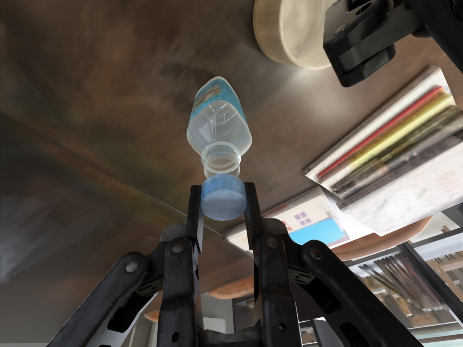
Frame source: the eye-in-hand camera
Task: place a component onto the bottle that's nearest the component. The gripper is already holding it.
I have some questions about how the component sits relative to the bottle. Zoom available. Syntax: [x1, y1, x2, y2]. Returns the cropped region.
[180, 130, 280, 230]
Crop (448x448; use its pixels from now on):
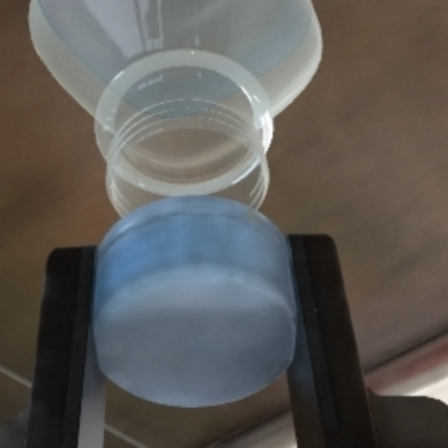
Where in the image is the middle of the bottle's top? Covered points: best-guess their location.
(188, 187)
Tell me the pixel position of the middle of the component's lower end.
(194, 269)
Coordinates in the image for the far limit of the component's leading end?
(197, 333)
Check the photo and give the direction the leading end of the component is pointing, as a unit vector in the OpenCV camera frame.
[-0.06, -0.63, 0.78]
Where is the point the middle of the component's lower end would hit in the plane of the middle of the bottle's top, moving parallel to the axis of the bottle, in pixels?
(190, 214)
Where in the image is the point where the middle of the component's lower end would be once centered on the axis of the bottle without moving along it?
(191, 242)
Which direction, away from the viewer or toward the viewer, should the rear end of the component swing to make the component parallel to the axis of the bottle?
away
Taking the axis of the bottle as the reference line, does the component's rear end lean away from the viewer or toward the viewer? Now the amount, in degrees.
toward, 3 deg
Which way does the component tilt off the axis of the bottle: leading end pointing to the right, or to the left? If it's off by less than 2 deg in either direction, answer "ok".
ok
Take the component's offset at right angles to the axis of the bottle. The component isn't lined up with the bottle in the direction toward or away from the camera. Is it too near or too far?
Too far
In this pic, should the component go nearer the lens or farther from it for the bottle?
Nearer
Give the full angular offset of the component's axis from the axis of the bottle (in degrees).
3 deg
